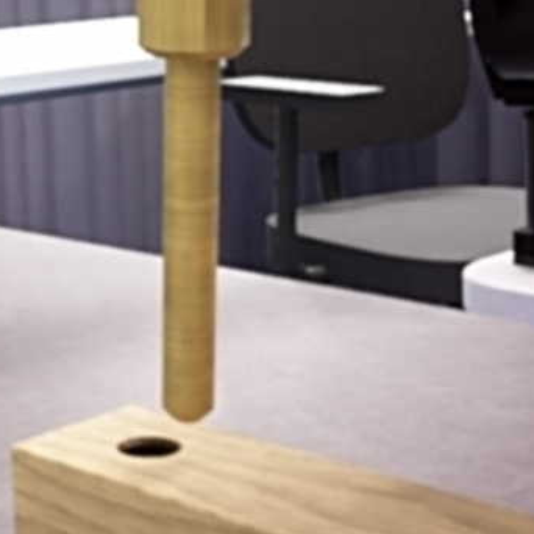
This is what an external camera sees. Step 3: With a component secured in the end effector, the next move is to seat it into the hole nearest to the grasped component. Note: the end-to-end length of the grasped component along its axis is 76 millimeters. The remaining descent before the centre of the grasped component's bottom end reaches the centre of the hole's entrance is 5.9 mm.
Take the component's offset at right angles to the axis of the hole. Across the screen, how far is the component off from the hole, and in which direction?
4.6 mm to the right
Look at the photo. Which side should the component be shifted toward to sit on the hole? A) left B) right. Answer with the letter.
A
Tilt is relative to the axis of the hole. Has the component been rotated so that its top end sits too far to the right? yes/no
yes
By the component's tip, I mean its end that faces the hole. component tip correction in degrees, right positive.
2
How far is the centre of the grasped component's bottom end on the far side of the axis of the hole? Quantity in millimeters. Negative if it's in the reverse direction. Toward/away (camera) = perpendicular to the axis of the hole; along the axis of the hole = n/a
-7.2
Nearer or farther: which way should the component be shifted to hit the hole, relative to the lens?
Farther
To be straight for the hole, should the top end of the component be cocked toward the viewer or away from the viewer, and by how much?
Away from the viewer, 3°
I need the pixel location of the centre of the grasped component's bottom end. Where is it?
(187, 418)
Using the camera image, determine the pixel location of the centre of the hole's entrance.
(148, 446)
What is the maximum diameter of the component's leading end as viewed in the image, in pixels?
53 px
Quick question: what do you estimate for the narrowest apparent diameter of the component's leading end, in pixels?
19 px
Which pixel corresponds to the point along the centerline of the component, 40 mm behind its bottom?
(192, 72)
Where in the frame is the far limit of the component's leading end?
(187, 408)
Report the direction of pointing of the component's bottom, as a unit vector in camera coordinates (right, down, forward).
[0.02, 0.98, 0.19]
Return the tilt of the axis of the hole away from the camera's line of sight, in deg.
71°
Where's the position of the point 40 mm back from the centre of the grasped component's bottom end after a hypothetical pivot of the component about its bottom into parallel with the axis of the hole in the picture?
(175, 69)
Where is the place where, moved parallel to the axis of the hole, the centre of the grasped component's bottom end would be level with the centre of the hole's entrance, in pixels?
(189, 467)
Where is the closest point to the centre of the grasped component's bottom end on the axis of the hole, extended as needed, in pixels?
(147, 399)
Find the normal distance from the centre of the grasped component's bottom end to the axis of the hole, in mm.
8.6 mm
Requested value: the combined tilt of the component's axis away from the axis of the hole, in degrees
4°
